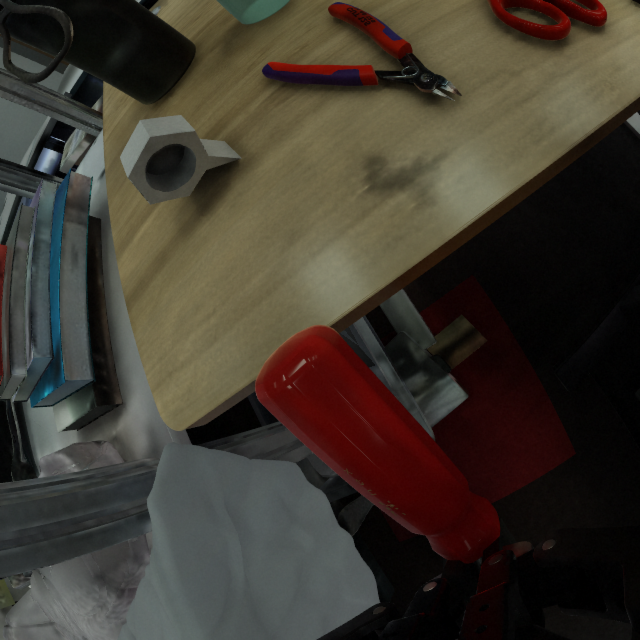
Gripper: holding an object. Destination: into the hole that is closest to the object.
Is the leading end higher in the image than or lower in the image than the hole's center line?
Higher
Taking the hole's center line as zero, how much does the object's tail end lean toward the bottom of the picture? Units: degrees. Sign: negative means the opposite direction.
25
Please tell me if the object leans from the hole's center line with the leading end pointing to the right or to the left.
Left
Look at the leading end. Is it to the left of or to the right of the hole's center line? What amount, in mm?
Left, 4.9 mm
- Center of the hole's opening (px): (171, 168)
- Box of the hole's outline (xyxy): [145, 143, 196, 191]
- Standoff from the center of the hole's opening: 127.3 mm
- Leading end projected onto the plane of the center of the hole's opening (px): (152, 148)
